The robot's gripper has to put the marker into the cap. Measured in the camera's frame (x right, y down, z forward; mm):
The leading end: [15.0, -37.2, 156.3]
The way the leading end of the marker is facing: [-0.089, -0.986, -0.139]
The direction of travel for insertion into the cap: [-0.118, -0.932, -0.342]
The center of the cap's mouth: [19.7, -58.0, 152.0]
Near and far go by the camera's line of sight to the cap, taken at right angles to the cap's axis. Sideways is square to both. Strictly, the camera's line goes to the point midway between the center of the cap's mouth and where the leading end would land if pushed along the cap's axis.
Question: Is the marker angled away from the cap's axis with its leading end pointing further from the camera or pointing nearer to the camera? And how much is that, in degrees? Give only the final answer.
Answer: 12.2° further
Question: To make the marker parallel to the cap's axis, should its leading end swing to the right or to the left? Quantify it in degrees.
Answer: 0.3° left
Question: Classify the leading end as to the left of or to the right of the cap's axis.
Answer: Left
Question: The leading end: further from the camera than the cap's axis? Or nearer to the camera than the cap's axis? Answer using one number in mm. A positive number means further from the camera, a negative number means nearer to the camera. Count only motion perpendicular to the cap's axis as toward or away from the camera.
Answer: -4
